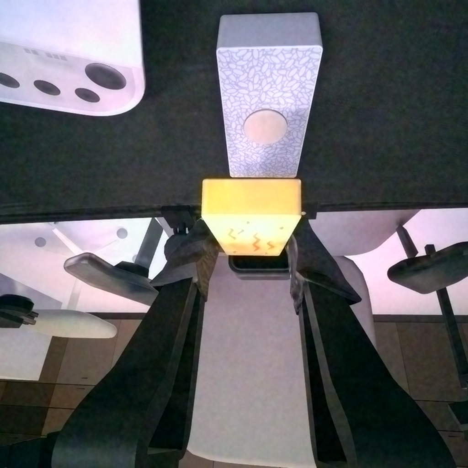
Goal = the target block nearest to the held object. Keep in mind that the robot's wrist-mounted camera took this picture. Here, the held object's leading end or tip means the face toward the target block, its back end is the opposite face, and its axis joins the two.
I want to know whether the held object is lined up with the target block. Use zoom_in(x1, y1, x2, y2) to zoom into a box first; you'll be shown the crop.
zoom_in(120, 60, 410, 350)
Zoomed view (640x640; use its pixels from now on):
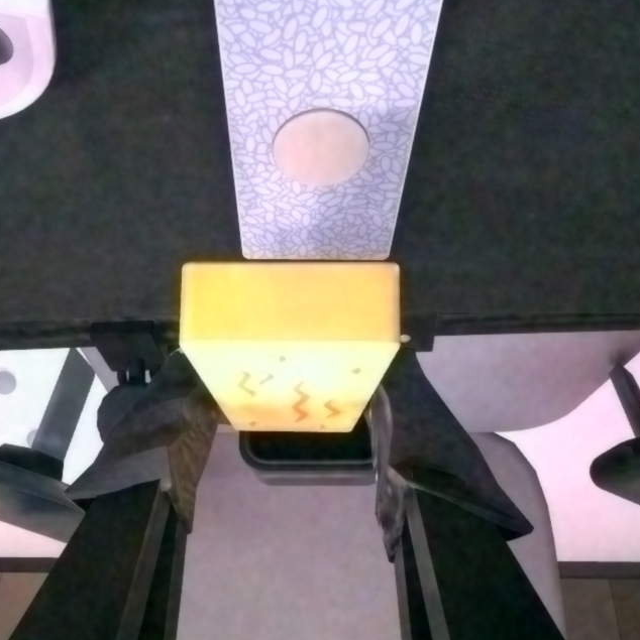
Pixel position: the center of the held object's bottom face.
(291, 339)
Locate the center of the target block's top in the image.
(320, 151)
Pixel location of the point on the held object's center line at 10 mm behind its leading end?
(290, 398)
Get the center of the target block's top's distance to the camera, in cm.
14.5 cm
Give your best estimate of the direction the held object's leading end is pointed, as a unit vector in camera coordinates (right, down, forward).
[0.02, -0.98, 0.19]
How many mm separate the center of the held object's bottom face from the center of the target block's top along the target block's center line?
44 mm
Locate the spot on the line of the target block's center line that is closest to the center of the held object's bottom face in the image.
(321, 340)
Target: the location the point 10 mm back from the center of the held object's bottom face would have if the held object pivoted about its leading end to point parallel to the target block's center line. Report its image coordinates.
(290, 392)
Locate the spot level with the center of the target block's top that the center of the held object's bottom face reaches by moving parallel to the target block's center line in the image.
(295, 152)
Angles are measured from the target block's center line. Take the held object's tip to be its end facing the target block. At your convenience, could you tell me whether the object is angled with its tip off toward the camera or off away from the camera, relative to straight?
Toward
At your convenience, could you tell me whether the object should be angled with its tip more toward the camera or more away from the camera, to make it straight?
Away
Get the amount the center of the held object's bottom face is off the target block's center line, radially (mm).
5 mm
